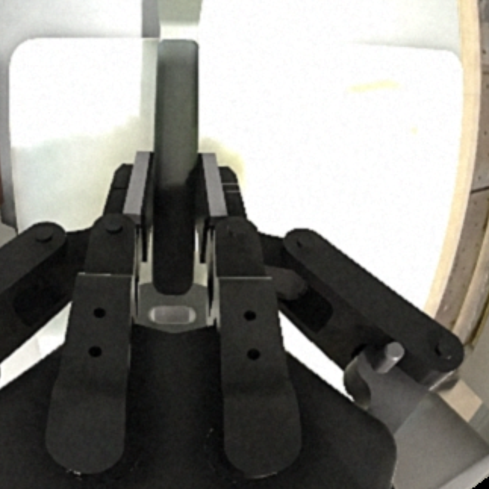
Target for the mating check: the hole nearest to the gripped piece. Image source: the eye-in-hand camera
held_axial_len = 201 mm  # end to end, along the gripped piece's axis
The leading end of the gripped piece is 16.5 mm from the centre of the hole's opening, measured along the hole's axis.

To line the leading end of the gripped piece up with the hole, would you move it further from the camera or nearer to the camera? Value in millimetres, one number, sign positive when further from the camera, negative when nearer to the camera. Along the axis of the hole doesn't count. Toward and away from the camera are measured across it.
4.2
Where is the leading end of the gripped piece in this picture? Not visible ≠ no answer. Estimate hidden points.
[172, 291]
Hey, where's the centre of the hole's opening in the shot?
[171, 314]
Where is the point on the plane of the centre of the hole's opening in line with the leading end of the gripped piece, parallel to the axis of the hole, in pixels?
[171, 320]
